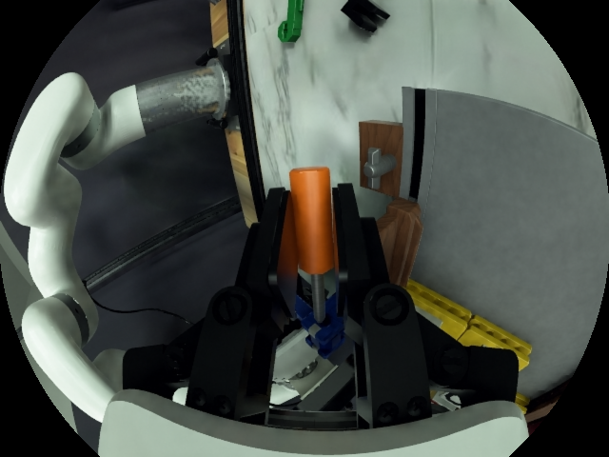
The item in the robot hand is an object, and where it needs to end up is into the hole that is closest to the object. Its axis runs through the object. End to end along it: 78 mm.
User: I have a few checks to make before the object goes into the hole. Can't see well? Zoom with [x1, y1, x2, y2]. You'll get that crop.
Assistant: [280, 250, 380, 350]
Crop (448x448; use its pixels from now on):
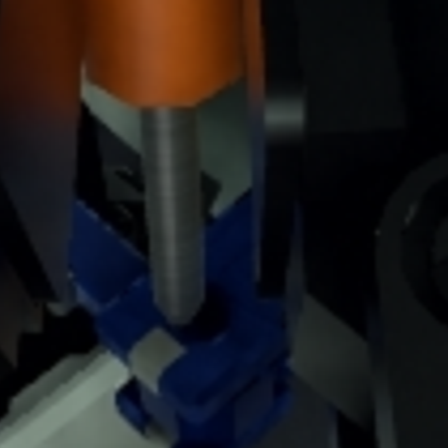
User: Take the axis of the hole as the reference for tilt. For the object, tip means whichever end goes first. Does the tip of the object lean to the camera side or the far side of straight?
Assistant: It leans to the camera side, by 14°.
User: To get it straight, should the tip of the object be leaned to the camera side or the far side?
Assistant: Lean it 14° to the far side.
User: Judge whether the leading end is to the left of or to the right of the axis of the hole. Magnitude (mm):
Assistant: left, 2.6 mm
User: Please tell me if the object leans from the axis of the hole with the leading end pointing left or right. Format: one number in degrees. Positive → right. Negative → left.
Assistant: -1
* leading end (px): [180, 318]
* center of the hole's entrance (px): [201, 313]
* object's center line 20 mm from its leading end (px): [173, 191]
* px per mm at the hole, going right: 8.2
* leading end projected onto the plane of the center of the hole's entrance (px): [181, 327]
